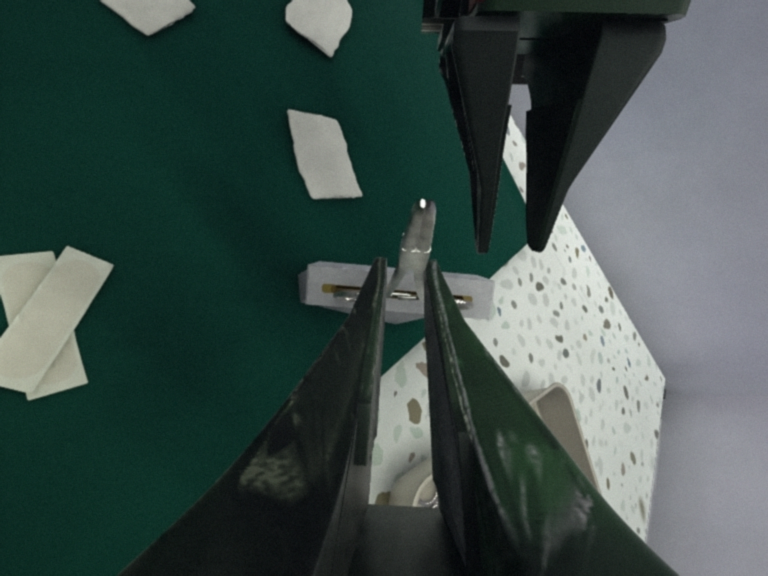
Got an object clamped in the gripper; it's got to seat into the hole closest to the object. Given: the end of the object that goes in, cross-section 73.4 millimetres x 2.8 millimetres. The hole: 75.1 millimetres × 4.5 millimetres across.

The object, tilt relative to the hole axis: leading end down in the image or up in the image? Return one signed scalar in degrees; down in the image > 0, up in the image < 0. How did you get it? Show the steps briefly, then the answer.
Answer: Leading end at [402, 304]
50 mm back along its center line: [405, 290]
If it were straight, that would be at [410, 324]
The difference has a component of 33.3 px up in the image
At about 2.35 px/mm, that's 33.3 / 2.35 = 14.2 mm
Its back end leans asin(14.2 / 50) = 16° that way, so its leading end points down in the image
Final answer: 16
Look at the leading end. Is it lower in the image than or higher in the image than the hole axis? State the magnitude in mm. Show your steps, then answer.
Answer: Leading end at [402, 304], hole at [397, 294]
Gap along the axis ≈ 1.9 mm
Pushed straight in, it lands at [402, 303]
Its miss has a component of 9.0 px down in the image
Scale that way ≈ 1.75 px/mm
Offset = 9.0 / 1.75 = 5.1 mm
Final answer: Lower, 5.1 mm
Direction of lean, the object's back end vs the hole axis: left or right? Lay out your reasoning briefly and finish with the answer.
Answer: Leading end at [402, 304]
50 mm back along its center line: [405, 290]
If it were straight, that would be at [410, 324]
The difference has a component of 4.5 px left
At about 2.38 px/mm, that's 4.5 / 2.38 = 1.9 mm
Its back end leans asin(1.9 / 50) = 2° that way, so its leading end points right
Final answer: Left
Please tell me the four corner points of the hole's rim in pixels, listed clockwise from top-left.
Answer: [331, 284], [463, 296], [463, 304], [330, 292]
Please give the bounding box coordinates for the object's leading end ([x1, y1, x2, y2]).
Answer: [347, 298, 457, 310]
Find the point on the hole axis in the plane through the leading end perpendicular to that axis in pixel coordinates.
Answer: [397, 294]
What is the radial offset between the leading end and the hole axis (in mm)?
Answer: 5.8 mm
